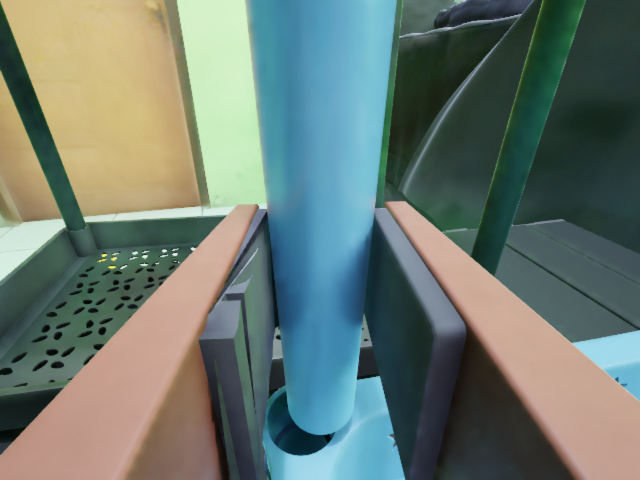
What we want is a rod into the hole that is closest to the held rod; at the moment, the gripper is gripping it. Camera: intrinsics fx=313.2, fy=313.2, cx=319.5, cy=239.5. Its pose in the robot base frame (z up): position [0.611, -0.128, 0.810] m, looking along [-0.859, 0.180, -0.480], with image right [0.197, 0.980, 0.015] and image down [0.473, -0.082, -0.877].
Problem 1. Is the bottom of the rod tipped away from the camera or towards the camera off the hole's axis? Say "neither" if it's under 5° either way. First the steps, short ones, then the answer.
If it were straight, the rod would be seen about 34° from end-on
It's seen about 34° from end-on
Its rear end leans 34 - 34 = 0°
Answer: neither
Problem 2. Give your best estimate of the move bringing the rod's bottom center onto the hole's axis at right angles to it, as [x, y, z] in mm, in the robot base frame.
[-0.9, -5.0, 0.0]
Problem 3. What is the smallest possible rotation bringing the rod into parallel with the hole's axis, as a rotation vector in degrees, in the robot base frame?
[-1, 0, 0]
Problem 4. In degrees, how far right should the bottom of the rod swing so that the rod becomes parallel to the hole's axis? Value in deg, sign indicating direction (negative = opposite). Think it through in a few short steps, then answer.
Bottom at (320, 404)
50 mm back along its center line: (320, 241)
If it were straight, that would be at (325, 241)
The difference has a component of 4.3 px left
At about 5.18 px/mm, that's 4.3 / 5.18 = 0.8 mm
Its rear end leans asin(0.8 / 50) = 1° that way, so its bottom points right
Answer: -1
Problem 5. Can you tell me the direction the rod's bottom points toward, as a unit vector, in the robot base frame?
[0.01, 0.02, -1.00]
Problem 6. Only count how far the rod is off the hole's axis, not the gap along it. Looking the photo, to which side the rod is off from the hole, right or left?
Right
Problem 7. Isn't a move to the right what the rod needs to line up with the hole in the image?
No
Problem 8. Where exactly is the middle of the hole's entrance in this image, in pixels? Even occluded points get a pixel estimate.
(302, 417)
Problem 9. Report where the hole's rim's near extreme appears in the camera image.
(301, 455)
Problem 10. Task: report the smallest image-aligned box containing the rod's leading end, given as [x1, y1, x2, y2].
[288, 376, 353, 437]
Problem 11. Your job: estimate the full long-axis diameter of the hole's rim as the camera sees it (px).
71 px
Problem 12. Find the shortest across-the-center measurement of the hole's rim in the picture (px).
68 px
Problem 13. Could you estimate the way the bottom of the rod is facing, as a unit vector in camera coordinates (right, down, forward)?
[0.00, 0.88, 0.48]
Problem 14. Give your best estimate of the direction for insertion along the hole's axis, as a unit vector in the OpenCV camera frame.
[-0.02, 0.88, 0.48]
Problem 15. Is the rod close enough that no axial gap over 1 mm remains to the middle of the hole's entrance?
No
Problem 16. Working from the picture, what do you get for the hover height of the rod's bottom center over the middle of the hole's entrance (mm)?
5.7 mm
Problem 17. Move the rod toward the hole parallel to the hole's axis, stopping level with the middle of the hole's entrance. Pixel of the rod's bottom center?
(320, 416)
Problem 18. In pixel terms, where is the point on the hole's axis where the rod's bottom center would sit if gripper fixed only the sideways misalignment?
(302, 404)
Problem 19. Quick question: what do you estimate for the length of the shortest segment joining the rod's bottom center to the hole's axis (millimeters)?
5.0 mm
